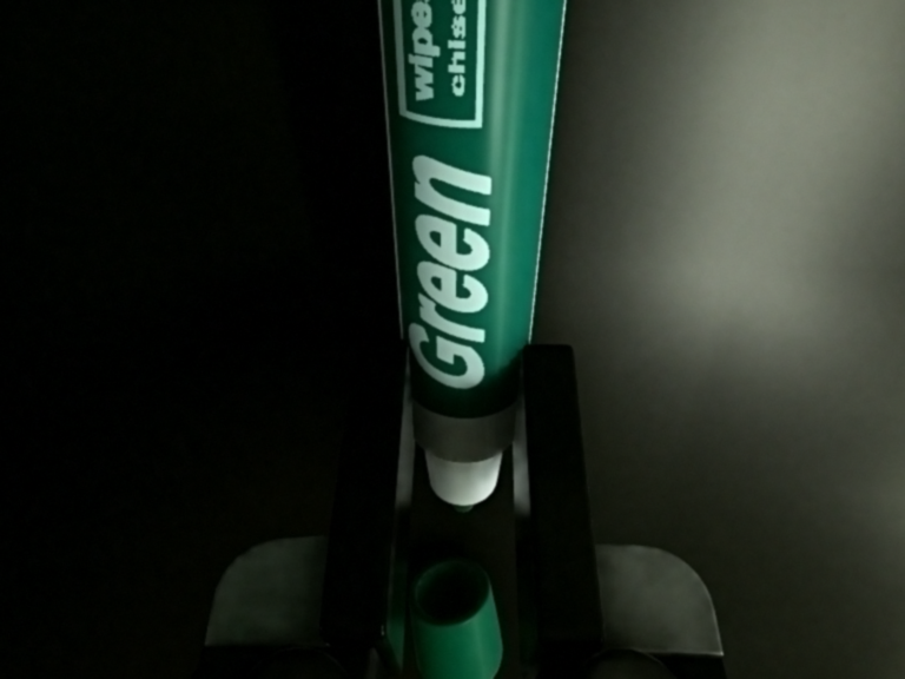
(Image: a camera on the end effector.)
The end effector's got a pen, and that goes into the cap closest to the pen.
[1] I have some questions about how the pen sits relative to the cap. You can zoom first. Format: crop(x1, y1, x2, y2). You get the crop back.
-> crop(210, 240, 640, 670)
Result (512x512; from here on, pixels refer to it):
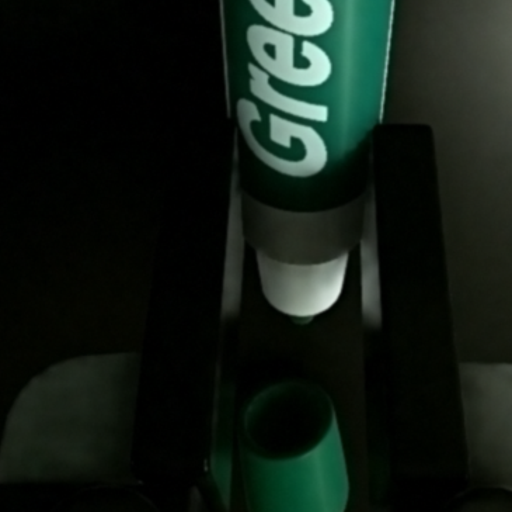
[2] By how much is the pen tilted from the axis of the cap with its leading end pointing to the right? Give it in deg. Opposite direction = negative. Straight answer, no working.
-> -7.8
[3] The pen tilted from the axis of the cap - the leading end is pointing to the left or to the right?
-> left
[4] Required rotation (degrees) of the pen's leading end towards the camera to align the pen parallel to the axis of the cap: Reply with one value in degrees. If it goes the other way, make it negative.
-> +7.7
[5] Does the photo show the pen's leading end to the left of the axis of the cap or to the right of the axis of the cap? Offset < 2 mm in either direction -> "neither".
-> right
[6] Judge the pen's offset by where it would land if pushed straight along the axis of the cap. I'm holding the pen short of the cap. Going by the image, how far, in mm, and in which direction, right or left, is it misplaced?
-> 6.1 mm, right
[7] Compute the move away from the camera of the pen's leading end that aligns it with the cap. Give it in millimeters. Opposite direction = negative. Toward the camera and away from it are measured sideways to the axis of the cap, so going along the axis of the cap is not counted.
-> +3.2
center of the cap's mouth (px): x=284, y=416
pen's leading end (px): x=301, y=316
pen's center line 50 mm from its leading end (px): x=305, y=22
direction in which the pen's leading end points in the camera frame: [0.00, 0.77, 0.64]
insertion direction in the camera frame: [0.16, 0.82, 0.54]
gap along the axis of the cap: 25.1 mm
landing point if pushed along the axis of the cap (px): x=324, y=423
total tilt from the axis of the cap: 11.0 degrees
